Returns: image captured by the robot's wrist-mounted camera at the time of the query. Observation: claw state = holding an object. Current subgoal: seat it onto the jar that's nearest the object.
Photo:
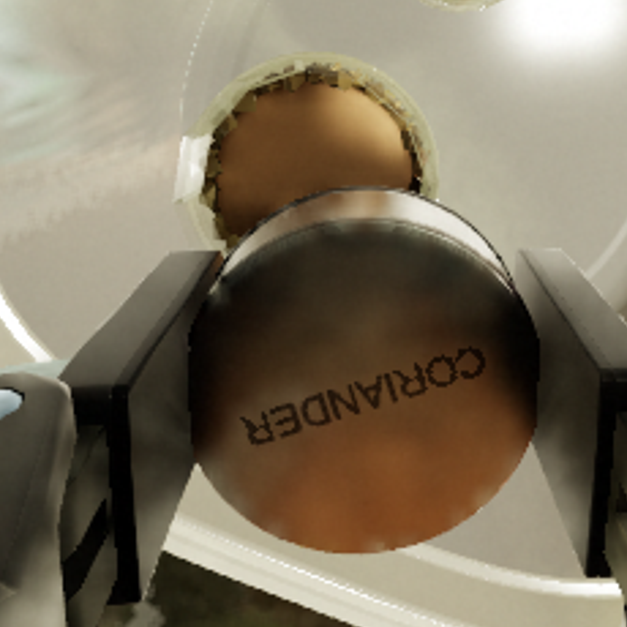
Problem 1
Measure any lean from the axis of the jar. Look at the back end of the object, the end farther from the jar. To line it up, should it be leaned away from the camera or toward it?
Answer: Toward it
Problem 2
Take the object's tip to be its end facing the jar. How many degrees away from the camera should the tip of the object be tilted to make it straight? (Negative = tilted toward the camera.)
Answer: 3°
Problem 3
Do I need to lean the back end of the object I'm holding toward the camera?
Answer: Yes.
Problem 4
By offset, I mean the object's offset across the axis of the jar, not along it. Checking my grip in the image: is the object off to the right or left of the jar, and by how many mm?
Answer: Right, 11.8 mm
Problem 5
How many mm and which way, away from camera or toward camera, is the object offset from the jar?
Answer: 18.4 mm away from the camera.
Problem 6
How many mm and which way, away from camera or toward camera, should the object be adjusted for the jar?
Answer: 18.4 mm toward the camera.
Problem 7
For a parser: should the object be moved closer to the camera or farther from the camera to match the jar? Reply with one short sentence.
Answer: It should be moved closer to the camera.
